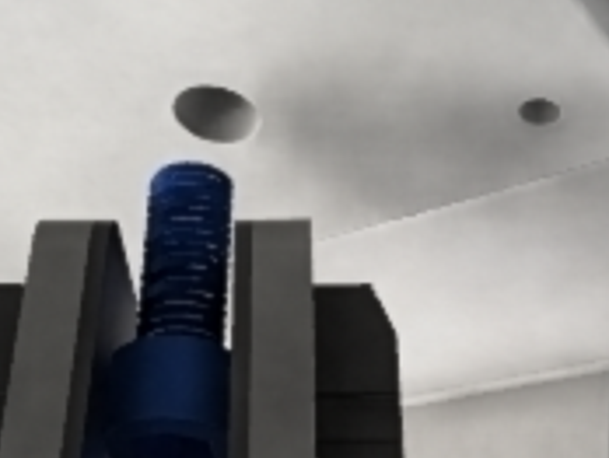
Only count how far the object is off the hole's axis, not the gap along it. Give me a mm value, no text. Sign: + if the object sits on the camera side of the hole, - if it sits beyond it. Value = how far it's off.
1.7
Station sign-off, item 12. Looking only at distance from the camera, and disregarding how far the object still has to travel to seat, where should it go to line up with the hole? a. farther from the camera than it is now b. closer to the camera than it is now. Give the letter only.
a
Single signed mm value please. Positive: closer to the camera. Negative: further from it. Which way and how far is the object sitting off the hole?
1.7
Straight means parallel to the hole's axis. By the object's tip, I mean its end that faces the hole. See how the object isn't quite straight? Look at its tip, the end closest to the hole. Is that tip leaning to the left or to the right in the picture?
Left
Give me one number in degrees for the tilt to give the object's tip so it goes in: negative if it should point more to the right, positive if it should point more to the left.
-9°
